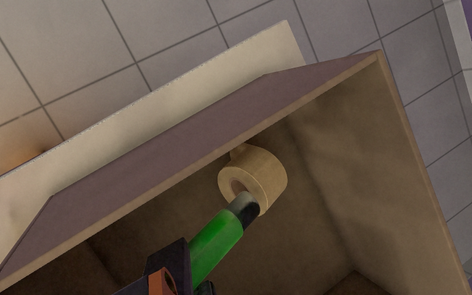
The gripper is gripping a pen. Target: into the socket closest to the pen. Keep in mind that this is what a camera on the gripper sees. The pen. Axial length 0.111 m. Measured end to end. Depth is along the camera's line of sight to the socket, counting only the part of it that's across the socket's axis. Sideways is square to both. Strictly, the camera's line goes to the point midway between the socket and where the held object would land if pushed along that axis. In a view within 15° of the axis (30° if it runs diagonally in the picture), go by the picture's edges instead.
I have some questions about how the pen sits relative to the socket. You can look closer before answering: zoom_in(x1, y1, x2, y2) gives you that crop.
zoom_in(140, 115, 320, 295)
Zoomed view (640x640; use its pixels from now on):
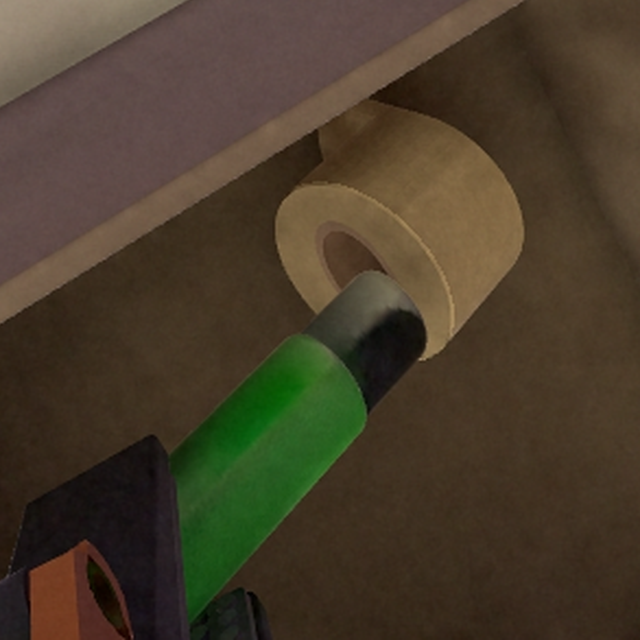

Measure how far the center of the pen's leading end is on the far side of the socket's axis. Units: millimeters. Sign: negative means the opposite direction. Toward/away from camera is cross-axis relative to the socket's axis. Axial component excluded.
-20.3

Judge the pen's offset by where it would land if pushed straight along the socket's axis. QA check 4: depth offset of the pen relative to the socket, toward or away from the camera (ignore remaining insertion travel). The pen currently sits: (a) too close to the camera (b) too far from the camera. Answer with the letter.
a

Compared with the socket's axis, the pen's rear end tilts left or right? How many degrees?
Left, 1°

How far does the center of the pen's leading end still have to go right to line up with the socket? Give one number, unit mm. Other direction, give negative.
-9.3

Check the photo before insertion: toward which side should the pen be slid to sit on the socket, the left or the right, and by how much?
The left, 9.3 mm

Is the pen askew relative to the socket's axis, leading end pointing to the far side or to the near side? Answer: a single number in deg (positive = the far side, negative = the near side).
-1

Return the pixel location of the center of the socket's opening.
(359, 275)

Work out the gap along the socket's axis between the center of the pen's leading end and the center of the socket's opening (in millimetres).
13.9 mm

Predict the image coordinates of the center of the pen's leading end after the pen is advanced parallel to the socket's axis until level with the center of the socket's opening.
(437, 263)

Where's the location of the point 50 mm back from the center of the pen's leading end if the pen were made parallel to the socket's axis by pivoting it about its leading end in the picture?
(214, 508)

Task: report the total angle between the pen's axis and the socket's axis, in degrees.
1°
